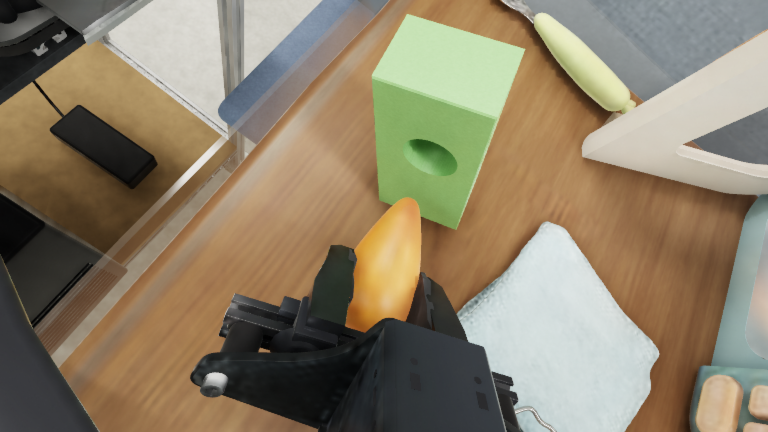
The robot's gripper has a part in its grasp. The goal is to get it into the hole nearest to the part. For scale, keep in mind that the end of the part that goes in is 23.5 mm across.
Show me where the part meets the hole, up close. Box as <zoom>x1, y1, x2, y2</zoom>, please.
<zoom>270, 110, 590, 430</zoom>
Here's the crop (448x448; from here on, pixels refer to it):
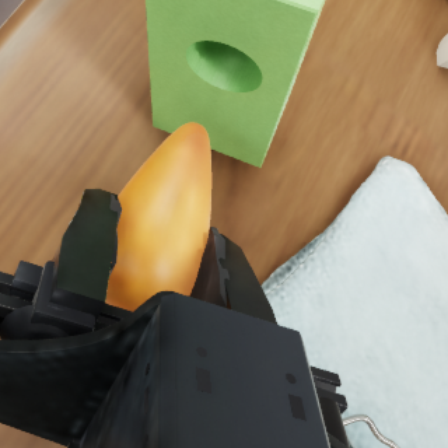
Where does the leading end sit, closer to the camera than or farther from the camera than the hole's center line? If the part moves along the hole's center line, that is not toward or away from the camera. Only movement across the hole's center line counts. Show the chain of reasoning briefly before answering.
Leading end at [197, 123], hole at [223, 67]
Gap along the axis ≈ 18.7 mm
Pushed straight in, it lands at [220, 74]
Its miss has a component of 7.0 px farther from the camera
Scale that way ≈ 1.69 px/mm
Offset = 7.0 / 1.69 = 4.1 mm
So: Farther
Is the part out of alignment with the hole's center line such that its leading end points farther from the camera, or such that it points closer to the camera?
Closer
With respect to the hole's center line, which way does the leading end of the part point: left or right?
Left
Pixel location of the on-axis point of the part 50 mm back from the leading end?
[136, 282]
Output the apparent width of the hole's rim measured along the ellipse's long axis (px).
82 px
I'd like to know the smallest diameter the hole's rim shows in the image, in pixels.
43 px
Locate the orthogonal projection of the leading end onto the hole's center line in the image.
[200, 117]
